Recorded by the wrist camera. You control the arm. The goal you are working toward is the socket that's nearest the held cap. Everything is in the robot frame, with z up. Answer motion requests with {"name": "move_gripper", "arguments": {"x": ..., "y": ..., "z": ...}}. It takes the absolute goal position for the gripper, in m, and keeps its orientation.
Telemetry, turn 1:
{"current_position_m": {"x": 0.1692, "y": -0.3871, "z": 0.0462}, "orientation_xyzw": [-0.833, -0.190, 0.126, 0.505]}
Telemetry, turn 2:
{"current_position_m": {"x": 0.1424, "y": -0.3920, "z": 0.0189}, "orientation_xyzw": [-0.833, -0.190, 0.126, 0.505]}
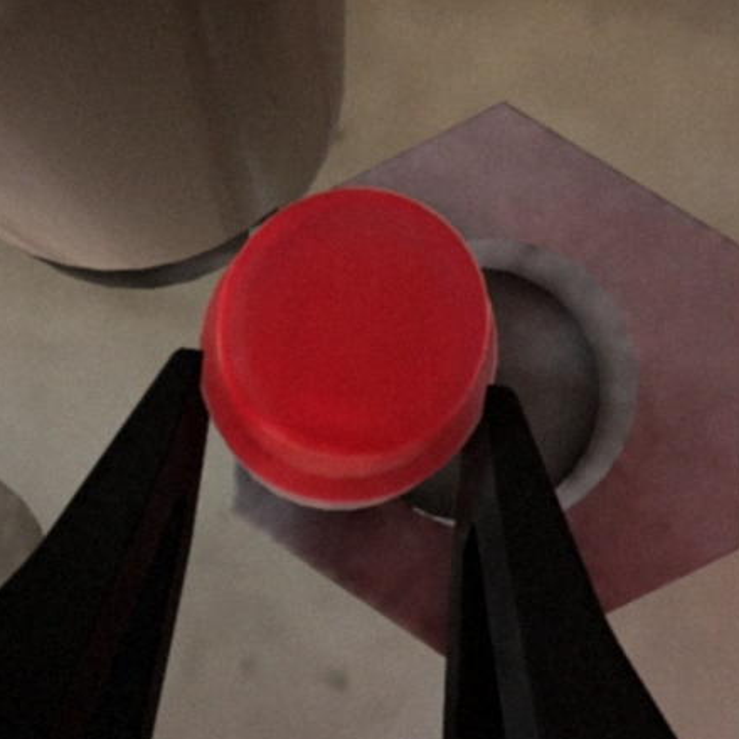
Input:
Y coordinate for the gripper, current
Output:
-0.3920
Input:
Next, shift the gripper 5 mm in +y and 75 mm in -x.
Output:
{"name": "move_gripper", "arguments": {"x": 0.0674, "y": -0.3870, "z": 0.0189}}
